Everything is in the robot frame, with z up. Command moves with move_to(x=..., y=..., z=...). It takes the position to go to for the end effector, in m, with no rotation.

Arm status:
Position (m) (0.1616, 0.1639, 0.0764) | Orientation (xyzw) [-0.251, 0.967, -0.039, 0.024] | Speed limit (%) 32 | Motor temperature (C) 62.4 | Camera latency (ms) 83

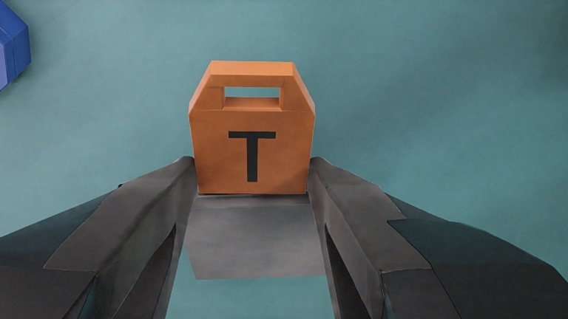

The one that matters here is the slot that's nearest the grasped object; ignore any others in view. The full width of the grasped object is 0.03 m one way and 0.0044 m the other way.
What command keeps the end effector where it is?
move_to(x=0.1616, y=0.1639, z=0.0764)
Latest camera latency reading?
83 ms
